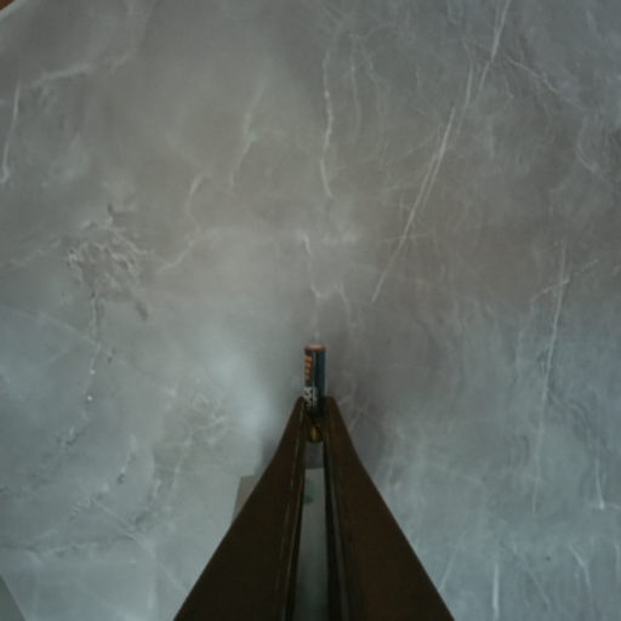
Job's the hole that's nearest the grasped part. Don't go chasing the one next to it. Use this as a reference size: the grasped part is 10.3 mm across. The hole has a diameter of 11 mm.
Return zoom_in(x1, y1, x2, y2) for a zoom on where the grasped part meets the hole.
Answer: zoom_in(190, 370, 410, 590)
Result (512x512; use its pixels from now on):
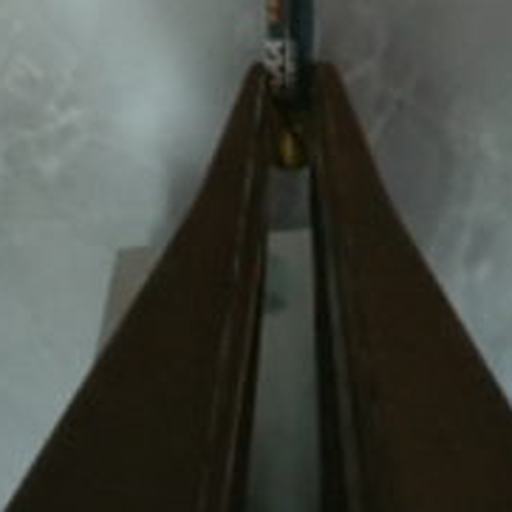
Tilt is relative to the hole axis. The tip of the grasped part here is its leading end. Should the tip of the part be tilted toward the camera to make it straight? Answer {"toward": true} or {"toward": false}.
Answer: {"toward": false}
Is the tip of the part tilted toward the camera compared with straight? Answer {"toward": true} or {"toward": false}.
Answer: {"toward": true}
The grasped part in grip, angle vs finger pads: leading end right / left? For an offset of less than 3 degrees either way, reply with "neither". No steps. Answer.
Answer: neither
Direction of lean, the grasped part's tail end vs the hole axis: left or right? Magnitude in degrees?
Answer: Left, 1 degree
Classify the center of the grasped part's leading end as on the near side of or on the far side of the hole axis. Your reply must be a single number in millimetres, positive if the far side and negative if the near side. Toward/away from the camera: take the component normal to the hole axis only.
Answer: 5
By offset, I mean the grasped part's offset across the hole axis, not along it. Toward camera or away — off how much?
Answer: 5 mm away from the camera.
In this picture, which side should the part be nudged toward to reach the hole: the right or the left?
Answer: It should be nudged toward the left.
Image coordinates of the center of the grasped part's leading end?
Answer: (290, 158)
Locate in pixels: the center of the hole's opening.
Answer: (266, 281)
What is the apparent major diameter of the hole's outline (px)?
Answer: 62 px
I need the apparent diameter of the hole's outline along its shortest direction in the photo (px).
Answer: 53 px
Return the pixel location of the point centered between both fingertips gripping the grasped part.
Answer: (291, 89)
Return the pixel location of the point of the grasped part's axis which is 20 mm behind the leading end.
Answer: (290, 65)
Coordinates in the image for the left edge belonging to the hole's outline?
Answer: (240, 280)
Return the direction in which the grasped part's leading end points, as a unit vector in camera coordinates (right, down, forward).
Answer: [0.00, 0.99, 0.13]
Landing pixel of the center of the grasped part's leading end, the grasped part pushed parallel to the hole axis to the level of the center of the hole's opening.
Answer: (287, 252)
